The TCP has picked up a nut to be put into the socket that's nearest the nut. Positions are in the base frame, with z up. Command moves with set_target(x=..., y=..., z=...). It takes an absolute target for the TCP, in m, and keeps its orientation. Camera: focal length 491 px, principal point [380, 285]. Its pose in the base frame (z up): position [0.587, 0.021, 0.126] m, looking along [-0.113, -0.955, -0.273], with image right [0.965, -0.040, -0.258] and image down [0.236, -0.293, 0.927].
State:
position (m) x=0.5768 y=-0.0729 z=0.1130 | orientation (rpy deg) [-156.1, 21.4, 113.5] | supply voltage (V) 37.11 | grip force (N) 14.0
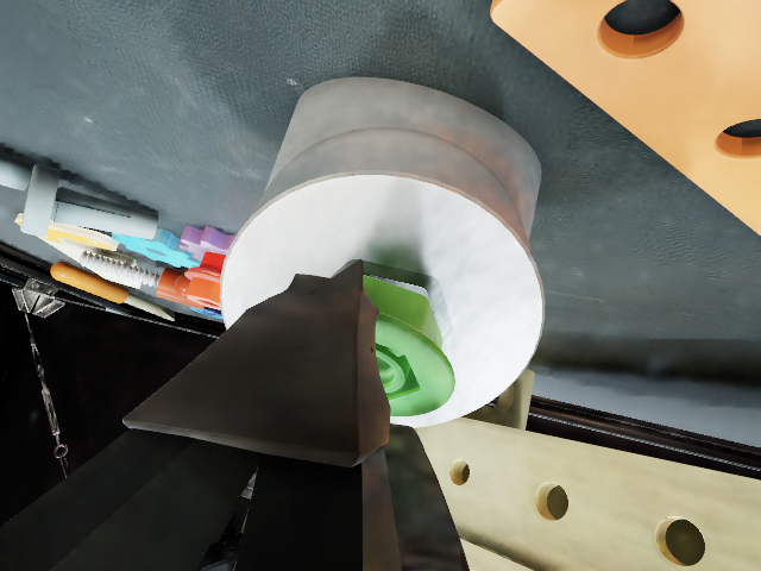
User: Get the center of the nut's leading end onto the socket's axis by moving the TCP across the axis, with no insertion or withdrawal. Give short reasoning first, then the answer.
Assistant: Now at x=0.5768 y=-0.0729 z=0.1130
Move by x=0.0001 y=-0.0050 z=0.0040
x: 0.5768 + 0.0001 = 0.5769
y: -0.0729 - 0.0050 = -0.0779
z: 0.1130 + 0.0040 = 0.1170
=> set_target(x=0.5769, y=-0.0779, z=0.1170)
